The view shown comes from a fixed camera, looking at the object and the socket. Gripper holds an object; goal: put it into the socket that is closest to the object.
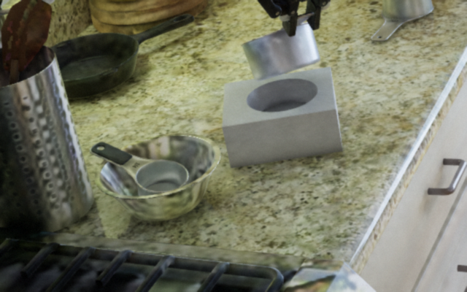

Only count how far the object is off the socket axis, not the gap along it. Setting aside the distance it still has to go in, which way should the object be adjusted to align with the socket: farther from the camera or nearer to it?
Nearer
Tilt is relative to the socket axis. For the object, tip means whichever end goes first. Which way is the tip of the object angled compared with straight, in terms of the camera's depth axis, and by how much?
Toward the camera, 26.1°
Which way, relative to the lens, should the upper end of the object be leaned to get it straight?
Toward the lens
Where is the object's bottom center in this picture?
(288, 71)
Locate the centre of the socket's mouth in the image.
(282, 94)
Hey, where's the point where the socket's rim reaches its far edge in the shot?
(279, 79)
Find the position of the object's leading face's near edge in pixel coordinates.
(286, 71)
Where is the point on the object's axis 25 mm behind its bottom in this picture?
(281, 51)
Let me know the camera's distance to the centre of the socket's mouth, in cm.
142.5 cm
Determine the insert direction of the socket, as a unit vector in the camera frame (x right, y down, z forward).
[0.18, 0.87, 0.46]
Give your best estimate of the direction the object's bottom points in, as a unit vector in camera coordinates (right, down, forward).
[0.31, 0.95, 0.02]
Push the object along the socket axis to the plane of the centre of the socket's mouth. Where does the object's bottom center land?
(291, 88)
